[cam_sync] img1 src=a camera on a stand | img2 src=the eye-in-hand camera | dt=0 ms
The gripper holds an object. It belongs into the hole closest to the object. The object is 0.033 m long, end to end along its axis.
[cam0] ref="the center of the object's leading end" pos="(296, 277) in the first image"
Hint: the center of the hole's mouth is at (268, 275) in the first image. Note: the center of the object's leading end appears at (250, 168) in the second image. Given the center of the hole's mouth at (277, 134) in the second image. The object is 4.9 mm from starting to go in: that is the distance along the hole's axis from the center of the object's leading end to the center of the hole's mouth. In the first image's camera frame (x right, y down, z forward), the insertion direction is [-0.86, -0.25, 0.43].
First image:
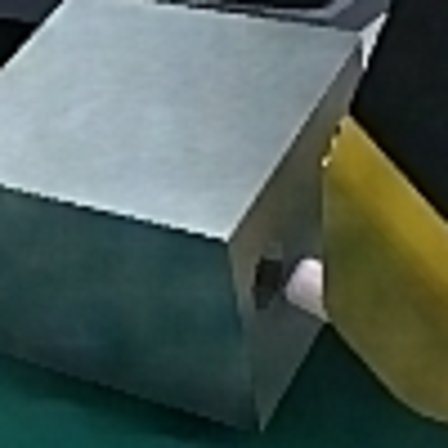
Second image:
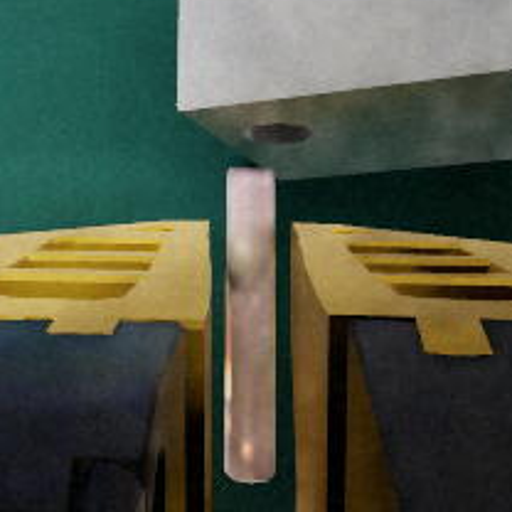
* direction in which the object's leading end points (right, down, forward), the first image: [-0.83, -0.48, 0.31]
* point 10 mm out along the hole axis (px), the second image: (279, 217)
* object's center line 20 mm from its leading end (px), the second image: (250, 350)
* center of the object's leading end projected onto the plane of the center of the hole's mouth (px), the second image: (250, 128)
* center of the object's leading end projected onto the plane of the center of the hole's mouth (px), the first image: (257, 267)
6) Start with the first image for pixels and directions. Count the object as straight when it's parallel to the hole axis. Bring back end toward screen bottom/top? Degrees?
Toward screen top, 14°
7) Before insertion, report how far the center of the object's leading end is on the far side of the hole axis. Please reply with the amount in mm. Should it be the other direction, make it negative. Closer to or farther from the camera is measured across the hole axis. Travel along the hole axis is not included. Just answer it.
-4
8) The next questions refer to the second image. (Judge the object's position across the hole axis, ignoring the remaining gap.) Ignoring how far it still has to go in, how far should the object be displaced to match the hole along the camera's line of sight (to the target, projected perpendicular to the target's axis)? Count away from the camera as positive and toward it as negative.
+3 mm
